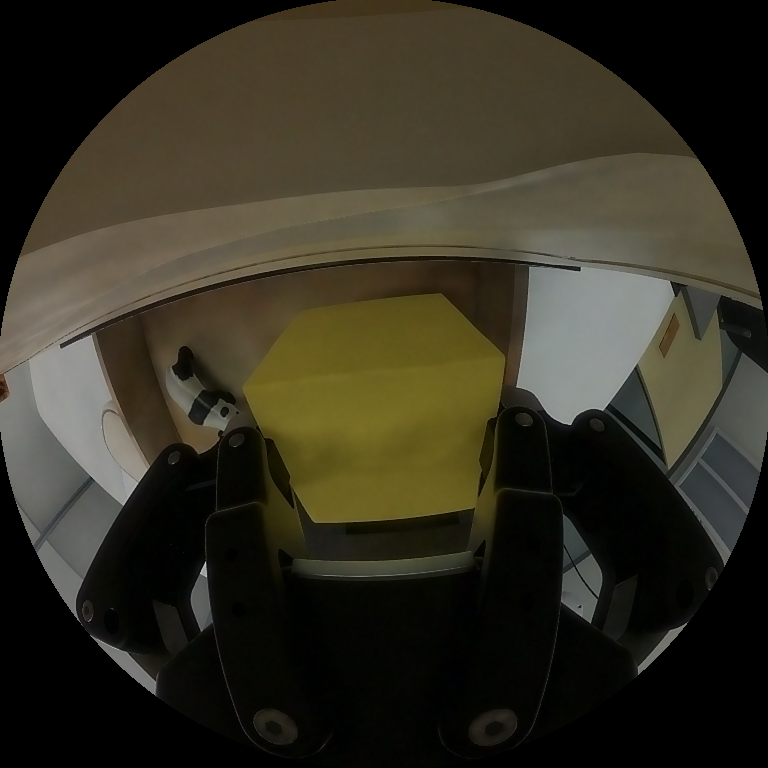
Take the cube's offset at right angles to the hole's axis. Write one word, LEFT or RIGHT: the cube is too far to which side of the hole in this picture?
LEFT
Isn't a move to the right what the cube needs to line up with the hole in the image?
Yes
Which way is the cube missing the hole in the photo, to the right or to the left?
It's missing it to the left.
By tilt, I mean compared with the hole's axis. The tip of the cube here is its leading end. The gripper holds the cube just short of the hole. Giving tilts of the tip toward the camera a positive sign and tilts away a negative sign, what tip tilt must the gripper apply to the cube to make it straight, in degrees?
-16°
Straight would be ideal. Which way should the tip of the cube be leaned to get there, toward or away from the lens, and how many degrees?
Away from the lens, 16°
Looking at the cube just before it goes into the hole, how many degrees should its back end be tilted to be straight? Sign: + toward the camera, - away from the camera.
+16°
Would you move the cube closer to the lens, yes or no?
No
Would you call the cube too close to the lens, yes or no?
Yes
